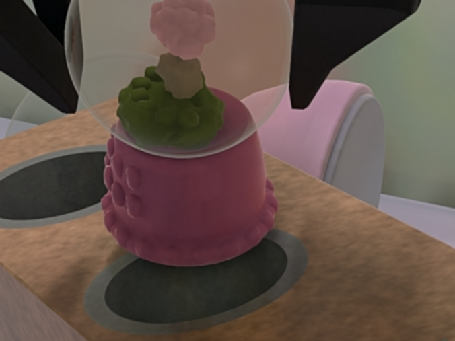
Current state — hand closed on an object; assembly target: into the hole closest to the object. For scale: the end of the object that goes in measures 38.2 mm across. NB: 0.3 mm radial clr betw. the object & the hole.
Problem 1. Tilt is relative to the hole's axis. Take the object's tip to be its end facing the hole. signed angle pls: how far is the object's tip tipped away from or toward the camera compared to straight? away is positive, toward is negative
+16°

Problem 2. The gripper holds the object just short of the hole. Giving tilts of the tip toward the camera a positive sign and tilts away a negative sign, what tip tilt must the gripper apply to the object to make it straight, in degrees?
+16°

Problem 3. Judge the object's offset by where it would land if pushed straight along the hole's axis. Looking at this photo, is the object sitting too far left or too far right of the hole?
It's sitting too far right.

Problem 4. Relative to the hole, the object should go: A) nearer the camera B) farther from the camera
A

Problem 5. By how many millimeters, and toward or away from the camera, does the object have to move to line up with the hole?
16.3 mm toward the camera.

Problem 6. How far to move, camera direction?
16.3 mm toward the camera.

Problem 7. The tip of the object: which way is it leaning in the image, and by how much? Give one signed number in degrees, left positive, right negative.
8°
